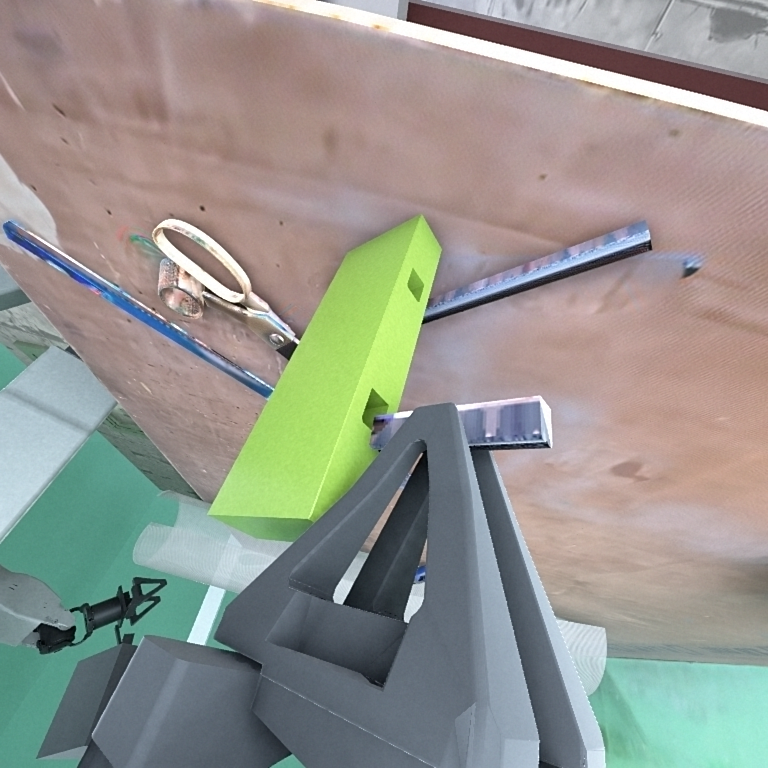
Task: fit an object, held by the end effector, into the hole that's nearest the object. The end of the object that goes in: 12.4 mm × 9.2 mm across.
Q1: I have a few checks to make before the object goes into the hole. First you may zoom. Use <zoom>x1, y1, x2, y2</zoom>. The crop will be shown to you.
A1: <zoom>330, 350, 500, 520</zoom>
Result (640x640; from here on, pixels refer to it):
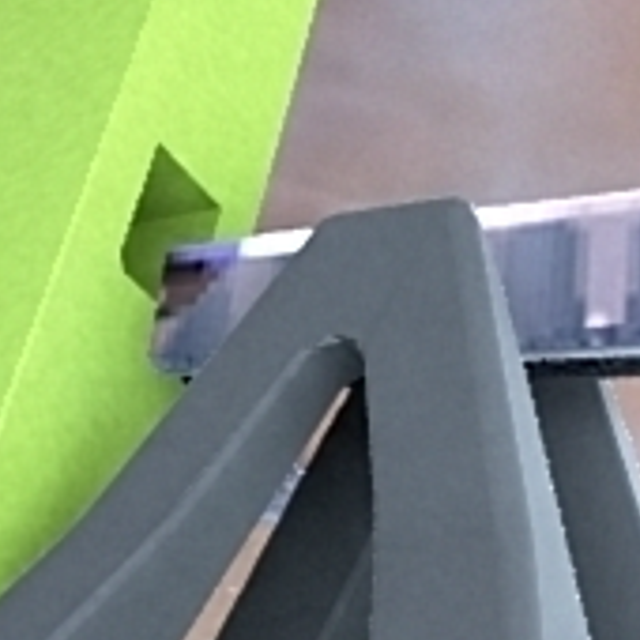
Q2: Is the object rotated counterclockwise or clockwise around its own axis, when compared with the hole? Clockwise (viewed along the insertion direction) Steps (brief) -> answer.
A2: Across its leading end, its midline runs from [177, 382] to [196, 266]
Matched to the hole, that would run from [169, 377] to [203, 272]
So it's rolled about 12° counterclockwise
Answer: Counterclockwise
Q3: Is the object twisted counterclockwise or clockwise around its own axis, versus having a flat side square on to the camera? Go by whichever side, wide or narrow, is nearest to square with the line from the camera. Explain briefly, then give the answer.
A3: Across its leading end, its midline runs from [177, 382] to [196, 266]
Square to the camera, that would run from [193, 385] to [180, 262]
So it's rolled about 24° clockwise
Answer: Clockwise
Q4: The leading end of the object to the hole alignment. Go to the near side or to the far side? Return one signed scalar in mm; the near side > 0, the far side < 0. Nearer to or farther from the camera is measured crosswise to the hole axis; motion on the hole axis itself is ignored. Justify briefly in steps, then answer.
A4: Leading end at [186, 323], hole at [171, 234]
Gap along the axis ≈ 0.7 mm
Pushed straight in, it lands at [180, 324]
Its miss has a component of 4.3 px to the near side
Scale that way ≈ 6.35 px/mm
Offset = 4.3 / 6.35 = 0.7 mm
Answer: -0.7
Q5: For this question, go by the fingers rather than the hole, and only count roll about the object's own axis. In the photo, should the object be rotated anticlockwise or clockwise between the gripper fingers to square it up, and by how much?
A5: It should be rotated 10° clockwise between the fingers.
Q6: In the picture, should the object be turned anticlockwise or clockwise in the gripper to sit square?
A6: clockwise
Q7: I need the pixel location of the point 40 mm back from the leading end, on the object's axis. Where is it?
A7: [585, 281]
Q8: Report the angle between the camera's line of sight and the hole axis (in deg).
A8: 53°
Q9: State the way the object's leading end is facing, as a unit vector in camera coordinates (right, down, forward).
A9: [-0.78, 0.17, 0.60]
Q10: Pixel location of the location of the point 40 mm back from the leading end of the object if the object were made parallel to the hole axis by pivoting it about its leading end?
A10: [588, 272]
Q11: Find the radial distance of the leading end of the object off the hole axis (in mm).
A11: 8.6 mm
